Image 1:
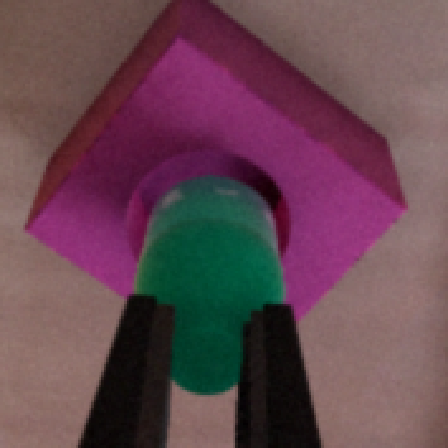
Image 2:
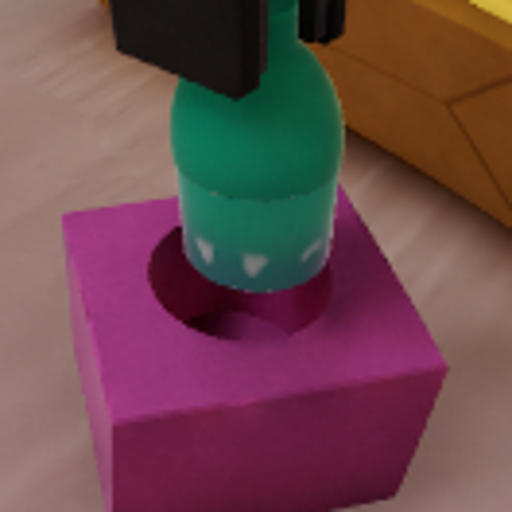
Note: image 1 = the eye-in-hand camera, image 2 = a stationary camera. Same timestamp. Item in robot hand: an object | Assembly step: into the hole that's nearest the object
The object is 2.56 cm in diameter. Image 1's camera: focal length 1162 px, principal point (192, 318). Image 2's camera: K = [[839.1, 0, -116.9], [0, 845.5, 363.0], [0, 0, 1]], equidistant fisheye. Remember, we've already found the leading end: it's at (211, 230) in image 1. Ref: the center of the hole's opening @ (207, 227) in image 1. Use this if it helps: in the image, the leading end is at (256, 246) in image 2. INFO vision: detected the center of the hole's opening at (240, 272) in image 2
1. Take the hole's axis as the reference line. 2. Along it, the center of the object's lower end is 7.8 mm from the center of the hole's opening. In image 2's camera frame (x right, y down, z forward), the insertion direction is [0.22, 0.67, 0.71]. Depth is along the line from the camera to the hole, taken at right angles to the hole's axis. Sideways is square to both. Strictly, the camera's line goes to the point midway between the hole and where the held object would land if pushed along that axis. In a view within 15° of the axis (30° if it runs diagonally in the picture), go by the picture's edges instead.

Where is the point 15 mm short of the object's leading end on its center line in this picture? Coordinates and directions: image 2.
(257, 164)
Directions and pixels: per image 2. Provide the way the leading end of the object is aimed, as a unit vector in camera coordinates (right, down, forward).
[0.26, 0.71, 0.66]
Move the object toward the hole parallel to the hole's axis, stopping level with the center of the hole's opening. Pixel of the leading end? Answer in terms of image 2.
(253, 283)
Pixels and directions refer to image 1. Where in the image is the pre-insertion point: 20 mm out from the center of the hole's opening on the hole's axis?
(205, 277)
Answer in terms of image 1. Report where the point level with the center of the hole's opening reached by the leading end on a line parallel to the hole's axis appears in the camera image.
(212, 212)
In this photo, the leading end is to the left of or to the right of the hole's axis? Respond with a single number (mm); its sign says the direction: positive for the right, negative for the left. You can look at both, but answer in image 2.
+2.2
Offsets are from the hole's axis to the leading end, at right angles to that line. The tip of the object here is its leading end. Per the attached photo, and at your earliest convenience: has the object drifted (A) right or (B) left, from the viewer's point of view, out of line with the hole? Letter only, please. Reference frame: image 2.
A
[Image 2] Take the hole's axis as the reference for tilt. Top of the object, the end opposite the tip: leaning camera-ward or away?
Away
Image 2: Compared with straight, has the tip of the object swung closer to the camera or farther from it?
closer
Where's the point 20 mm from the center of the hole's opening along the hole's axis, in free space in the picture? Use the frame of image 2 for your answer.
(248, 172)
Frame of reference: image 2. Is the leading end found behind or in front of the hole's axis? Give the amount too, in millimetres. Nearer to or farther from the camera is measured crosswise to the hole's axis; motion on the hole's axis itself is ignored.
2.3 mm in front
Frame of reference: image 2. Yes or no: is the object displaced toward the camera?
Yes
